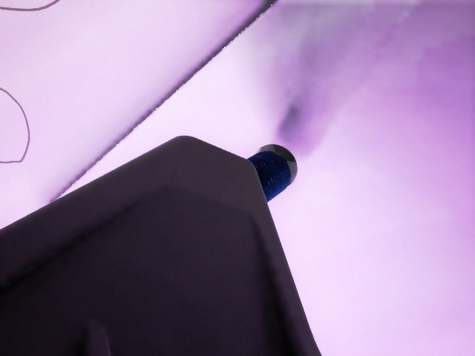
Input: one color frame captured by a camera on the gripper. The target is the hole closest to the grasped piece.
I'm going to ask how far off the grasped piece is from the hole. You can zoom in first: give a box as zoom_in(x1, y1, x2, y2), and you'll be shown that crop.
zoom_in(220, 110, 340, 230)
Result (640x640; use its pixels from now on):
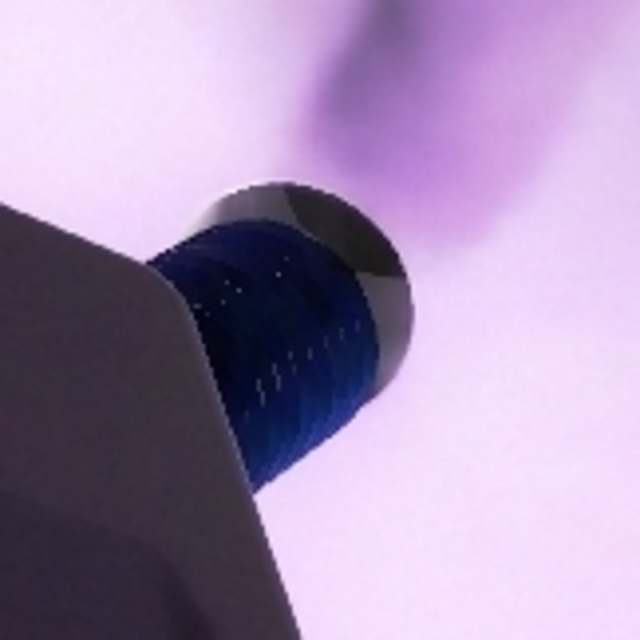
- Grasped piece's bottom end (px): (267, 333)
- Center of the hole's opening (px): (288, 304)
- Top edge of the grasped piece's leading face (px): (276, 216)
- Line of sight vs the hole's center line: 28°
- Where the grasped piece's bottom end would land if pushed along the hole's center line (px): (327, 254)

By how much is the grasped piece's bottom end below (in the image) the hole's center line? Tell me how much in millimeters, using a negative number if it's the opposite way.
-2.1

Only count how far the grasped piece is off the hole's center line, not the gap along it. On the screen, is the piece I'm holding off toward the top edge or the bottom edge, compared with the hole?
top

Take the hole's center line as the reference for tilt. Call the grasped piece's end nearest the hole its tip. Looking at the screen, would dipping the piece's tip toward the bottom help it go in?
No

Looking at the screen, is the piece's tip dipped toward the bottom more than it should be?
Yes

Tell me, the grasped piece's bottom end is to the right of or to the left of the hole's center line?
Right

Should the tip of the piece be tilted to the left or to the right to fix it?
The tip should be tilted to the left.
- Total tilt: 10°
